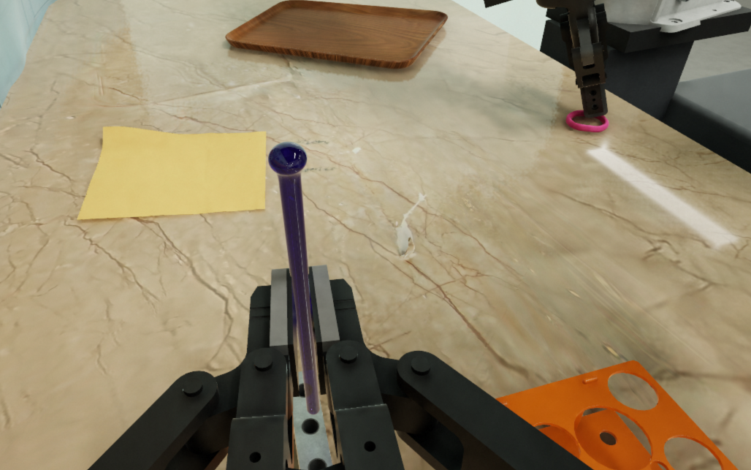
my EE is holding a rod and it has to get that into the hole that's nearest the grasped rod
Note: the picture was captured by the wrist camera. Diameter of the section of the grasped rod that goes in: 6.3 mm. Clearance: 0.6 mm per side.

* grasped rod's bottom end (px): [313, 410]
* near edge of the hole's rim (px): [311, 433]
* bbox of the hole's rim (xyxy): [302, 419, 318, 433]
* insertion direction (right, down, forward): [0.05, 0.80, 0.60]
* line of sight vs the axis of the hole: 31°
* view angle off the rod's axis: 23°
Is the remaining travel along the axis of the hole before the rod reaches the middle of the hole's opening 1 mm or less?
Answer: no
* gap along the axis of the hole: 1.31 cm
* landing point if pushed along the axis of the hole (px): [314, 425]
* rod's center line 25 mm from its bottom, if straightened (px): [310, 377]
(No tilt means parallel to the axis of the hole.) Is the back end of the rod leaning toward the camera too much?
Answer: Yes
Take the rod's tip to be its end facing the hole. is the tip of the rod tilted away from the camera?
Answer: yes
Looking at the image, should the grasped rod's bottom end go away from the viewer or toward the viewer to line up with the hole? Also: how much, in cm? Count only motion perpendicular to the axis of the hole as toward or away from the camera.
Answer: toward, 0.02 cm
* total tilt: 10°
